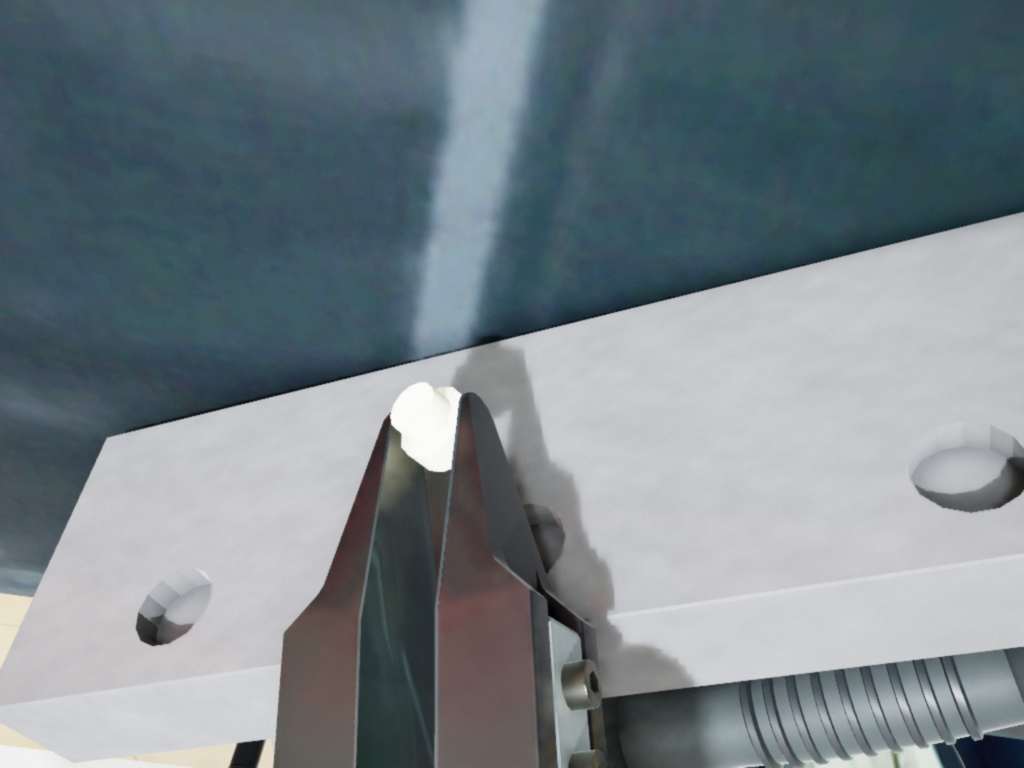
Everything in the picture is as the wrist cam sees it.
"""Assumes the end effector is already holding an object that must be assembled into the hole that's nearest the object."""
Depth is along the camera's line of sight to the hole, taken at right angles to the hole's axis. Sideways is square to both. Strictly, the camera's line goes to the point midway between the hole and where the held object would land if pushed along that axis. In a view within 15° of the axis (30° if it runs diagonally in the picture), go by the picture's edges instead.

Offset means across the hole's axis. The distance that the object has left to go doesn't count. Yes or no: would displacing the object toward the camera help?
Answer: Yes
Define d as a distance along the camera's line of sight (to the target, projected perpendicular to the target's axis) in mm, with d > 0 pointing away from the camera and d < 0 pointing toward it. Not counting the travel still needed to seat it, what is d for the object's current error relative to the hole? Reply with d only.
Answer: 5
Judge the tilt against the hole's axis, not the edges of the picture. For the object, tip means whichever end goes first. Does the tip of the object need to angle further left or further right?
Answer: Further left
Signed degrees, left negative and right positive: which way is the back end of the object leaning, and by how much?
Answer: -15°
